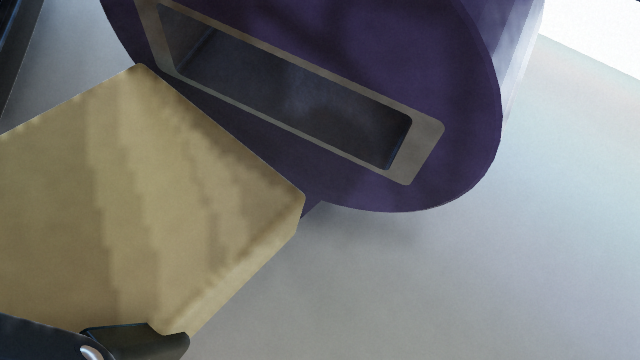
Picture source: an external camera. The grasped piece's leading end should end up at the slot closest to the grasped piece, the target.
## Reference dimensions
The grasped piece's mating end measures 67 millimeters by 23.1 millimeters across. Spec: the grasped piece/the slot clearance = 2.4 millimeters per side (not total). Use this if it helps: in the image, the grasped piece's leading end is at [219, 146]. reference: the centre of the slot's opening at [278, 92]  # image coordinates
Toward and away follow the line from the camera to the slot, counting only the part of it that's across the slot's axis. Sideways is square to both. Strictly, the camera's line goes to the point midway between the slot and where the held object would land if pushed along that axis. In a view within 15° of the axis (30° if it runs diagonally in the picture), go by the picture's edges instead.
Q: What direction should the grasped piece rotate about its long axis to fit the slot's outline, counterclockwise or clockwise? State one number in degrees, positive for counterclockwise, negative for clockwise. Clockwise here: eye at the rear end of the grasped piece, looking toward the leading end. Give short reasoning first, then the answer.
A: Across its leading end, its midline runs from [145, 86] to [302, 215]
Matched to the slot, that would run from [146, 86] to [303, 214]
So it's rolled about 0°
Answer: 0
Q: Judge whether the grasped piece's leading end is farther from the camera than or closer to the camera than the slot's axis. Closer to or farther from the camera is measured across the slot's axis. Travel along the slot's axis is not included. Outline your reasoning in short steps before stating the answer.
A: Leading end at [219, 146], slot at [278, 92]
Gap along the axis ≈ 13.2 mm
Pushed straight in, it lands at [242, 115]
Its miss has a component of 39.9 px farther from the camera
Scale that way ≈ 1.68 px/mm
Offset = 39.9 / 1.68 = 23.8 mm
Answer: farther
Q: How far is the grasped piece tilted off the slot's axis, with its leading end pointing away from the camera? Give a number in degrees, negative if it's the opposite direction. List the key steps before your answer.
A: If it were straight, the grasped piece would be seen about 68° from end-on
It's seen about 65° from end-on
Its rear end leans 68 - 65 = 3° closer to the camera, so its leading end points farther from the camera
Answer: 3
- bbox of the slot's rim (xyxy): [154, 0, 414, 172]
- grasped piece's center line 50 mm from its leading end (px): [68, 257]
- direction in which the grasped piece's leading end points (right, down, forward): [0.62, -0.58, 0.53]
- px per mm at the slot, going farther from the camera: 2.0
